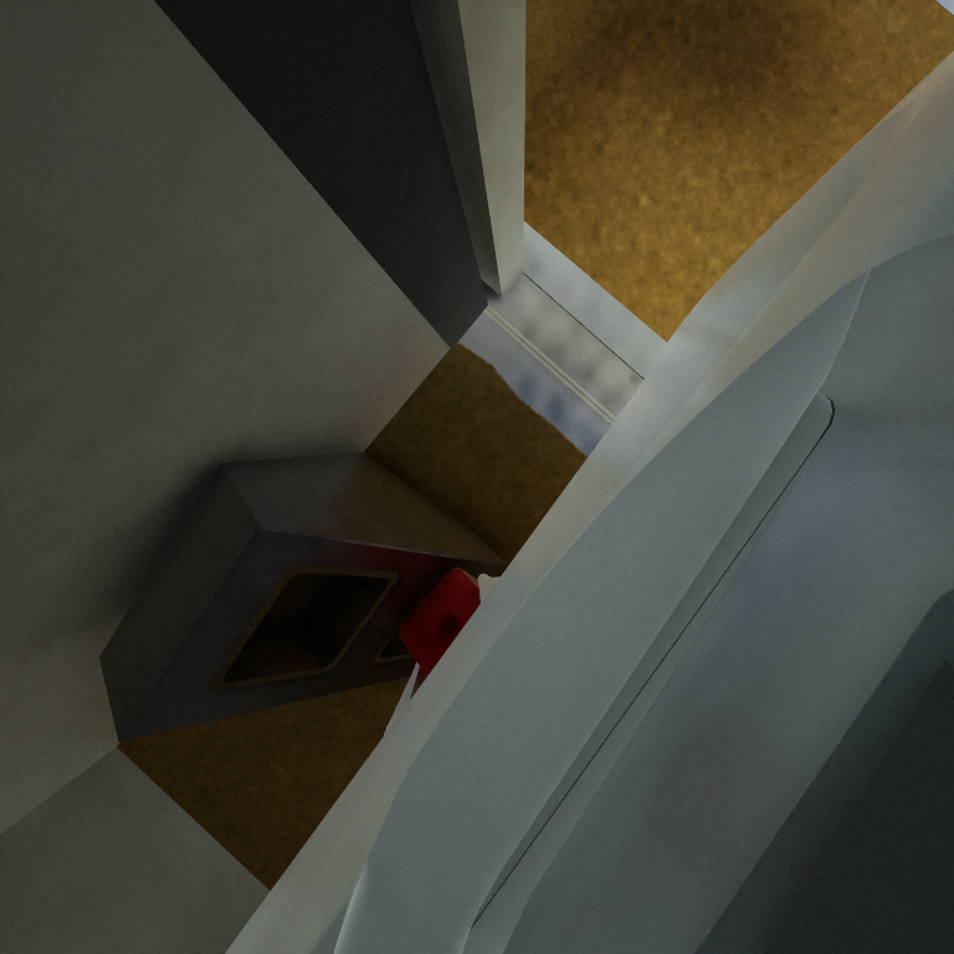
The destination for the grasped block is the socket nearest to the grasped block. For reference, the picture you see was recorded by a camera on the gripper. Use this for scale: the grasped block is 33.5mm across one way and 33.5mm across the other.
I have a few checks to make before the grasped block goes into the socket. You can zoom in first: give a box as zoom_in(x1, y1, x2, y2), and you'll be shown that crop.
zoom_in(290, 500, 500, 710)
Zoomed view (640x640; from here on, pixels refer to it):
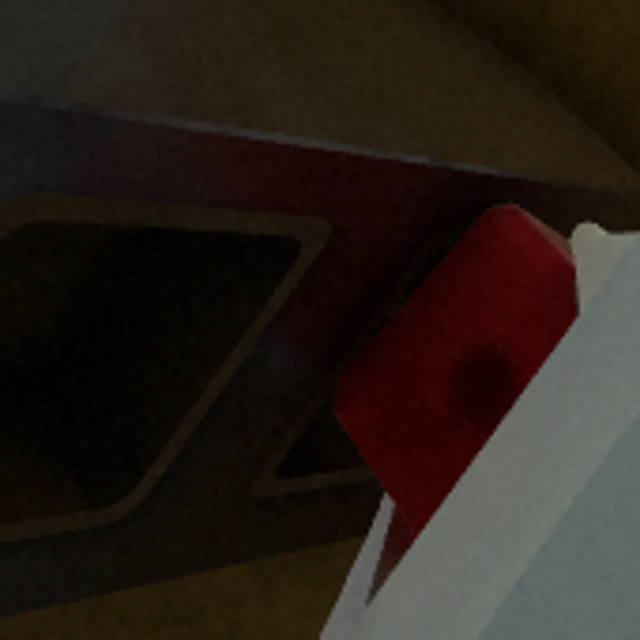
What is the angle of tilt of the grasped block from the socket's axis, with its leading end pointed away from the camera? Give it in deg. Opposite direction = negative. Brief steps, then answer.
If it were straight, the grasped block would be seen about 66° from end-on
It's seen about 57° from end-on
Its tail end leans 66 - 57 = 9° towards the camera, so its leading end points away from the camera
Answer: 9
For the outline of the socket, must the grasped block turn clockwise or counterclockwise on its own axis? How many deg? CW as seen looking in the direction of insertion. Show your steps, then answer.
Across its leading end, its midline runs from (390, 421) to (555, 231)
Matched to the socket, that would run from (408, 424) to (540, 224)
So it's rolled about 13° clockwise
Answer: counterclockwise, 13°
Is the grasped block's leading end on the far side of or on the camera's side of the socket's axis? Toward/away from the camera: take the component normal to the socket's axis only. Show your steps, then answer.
Leading end at (473, 325), socket at (439, 360)
Gap along the axis ≈ 5.0 mm
Pushed straight in, it lands at (451, 299)
Its miss has a component of 36.3 px towards the camera
Scale that way ≈ 3.08 px/mm
Offset = 36.3 / 3.08 = 11.8 mm
Answer: camera's side
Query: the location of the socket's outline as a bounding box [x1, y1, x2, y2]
[265, 245, 588, 482]
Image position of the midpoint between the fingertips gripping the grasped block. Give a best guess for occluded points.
(547, 388)
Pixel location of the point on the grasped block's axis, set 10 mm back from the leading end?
(516, 377)
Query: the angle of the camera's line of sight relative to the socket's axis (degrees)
66°
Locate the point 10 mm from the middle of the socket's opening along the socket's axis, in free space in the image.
(482, 413)
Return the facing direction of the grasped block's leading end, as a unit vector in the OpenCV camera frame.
[-0.59, -0.46, 0.67]
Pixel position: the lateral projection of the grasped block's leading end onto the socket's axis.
(460, 386)
